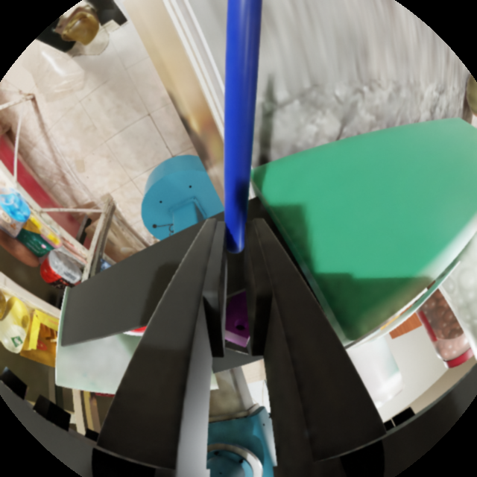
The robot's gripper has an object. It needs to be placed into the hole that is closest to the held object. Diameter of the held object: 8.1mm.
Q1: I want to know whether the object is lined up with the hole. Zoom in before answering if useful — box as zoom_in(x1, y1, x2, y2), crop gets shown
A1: zoom_in(110, 140, 340, 370)
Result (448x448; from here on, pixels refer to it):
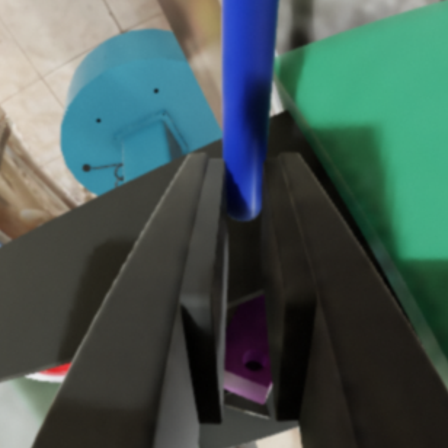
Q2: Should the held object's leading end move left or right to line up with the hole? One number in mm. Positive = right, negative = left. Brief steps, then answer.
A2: Leading end at x=242, y=211, hole at x=254, y=359
Gap along the axis ≈ 102.8 mm
Pushed straight in, it lands at x=237, y=364
Its miss has a component of 16.3 px left
Scale that way ≈ 2.28 px/mm
Offset = 16.3 / 2.28 = 7.1 mm
Final answer: 7.1
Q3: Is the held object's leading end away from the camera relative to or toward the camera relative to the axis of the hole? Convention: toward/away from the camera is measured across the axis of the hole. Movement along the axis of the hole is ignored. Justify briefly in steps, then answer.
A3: Leading end at x=242, y=211, hole at x=254, y=359
Gap along the axis ≈ 102.8 mm
Pushed straight in, it lands at x=237, y=364
Its miss has a component of 6.4 px toward the camera
Scale that way ≈ 2.09 px/mm
Offset = 6.4 / 2.09 = 3.1 mm
Final answer: Toward
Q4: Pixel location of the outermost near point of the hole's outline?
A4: x=253, y=371
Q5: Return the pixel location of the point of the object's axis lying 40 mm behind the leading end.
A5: x=249, y=32
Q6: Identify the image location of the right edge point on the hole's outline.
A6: x=266, y=360
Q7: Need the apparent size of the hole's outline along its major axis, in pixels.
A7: 24 px
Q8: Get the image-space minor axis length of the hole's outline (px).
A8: 22 px
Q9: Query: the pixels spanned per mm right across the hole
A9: 2.3
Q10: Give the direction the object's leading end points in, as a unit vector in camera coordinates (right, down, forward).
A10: [-0.04, 0.70, 0.72]
